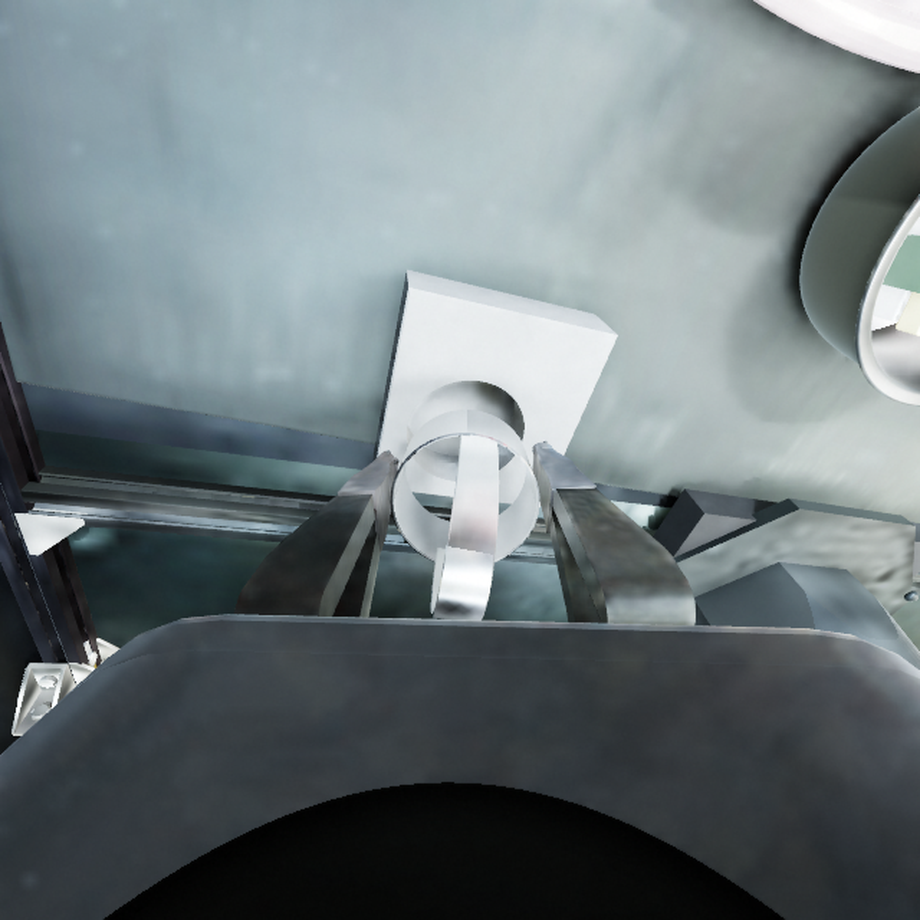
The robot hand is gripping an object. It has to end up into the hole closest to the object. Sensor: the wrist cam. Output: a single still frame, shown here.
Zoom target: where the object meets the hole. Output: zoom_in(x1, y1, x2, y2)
zoom_in(170, 330, 720, 880)
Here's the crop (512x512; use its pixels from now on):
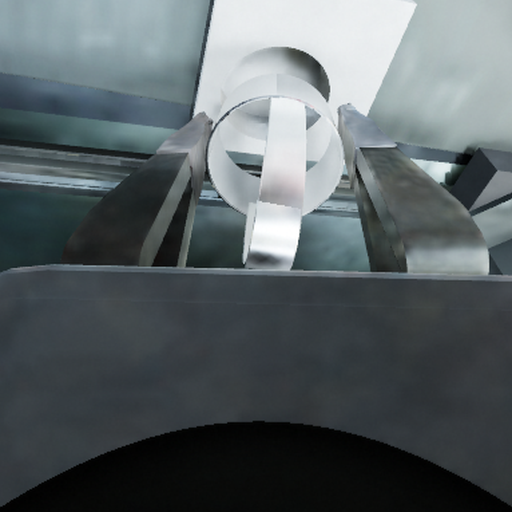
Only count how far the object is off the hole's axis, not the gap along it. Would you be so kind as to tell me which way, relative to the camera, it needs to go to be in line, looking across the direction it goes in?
Away from the camera
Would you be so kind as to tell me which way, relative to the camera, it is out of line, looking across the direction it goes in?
Toward the camera
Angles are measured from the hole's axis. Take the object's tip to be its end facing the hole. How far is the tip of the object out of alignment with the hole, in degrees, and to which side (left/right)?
5 degrees, right
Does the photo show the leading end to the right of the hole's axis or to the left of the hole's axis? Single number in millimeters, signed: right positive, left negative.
-3.6
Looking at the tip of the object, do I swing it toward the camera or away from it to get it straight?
Toward
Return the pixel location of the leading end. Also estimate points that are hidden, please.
(275, 130)
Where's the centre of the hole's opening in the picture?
(275, 97)
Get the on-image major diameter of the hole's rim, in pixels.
111 px
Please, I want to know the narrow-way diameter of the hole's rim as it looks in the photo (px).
93 px
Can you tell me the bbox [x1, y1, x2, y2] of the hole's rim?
[220, 46, 330, 140]
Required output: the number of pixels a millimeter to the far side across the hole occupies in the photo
1.7
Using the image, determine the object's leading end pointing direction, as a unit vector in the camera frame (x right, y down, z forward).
[0.02, -0.35, 0.94]
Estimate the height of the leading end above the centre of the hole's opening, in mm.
27.2 mm
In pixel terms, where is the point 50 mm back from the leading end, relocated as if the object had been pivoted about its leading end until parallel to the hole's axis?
(294, 218)
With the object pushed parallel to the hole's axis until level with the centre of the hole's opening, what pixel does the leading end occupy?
(268, 96)
